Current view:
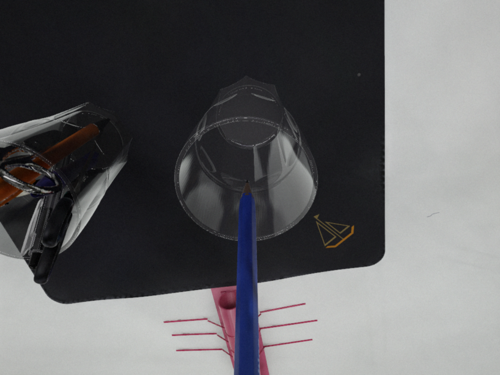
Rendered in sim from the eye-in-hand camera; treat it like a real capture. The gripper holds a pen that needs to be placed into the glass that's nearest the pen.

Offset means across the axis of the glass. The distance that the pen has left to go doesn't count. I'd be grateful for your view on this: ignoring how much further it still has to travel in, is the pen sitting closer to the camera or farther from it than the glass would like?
closer
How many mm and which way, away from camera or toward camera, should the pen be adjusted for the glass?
5.7 mm away from the camera.
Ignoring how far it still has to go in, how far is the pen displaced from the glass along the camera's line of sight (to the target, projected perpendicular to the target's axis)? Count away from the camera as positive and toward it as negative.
-5.7 mm
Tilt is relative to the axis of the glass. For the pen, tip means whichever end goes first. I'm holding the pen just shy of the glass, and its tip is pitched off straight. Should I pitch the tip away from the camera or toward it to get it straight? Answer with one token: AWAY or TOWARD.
AWAY
